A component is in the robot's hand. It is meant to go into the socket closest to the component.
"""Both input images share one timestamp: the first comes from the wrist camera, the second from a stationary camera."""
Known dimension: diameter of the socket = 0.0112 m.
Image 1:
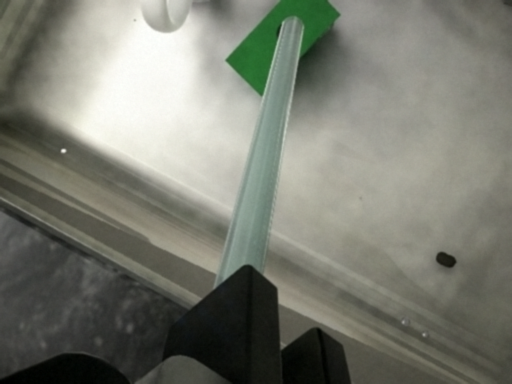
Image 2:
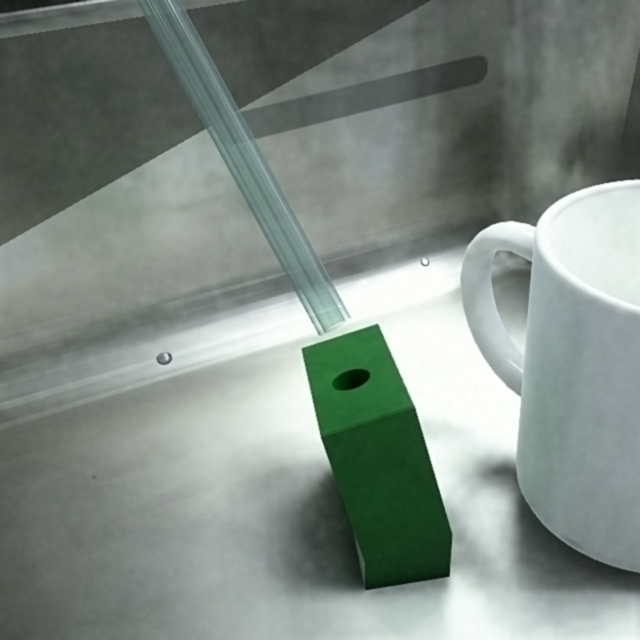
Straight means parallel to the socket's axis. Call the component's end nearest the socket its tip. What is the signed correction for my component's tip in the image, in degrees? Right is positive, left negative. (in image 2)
-10°
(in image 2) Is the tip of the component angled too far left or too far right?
Too far right
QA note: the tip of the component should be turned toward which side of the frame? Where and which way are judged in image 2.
Left
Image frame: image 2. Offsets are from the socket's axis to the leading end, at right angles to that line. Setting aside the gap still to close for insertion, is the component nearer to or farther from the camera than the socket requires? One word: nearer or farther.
nearer
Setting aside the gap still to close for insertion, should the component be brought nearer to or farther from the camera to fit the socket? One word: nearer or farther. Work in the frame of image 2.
farther
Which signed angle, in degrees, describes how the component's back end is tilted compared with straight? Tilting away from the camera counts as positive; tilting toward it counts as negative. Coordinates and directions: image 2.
+16°
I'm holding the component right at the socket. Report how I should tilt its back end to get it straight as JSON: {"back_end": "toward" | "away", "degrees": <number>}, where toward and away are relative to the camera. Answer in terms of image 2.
{"back_end": "toward", "degrees": 16}
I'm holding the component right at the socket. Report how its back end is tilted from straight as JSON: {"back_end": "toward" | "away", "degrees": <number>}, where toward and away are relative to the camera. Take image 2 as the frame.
{"back_end": "away", "degrees": 16}
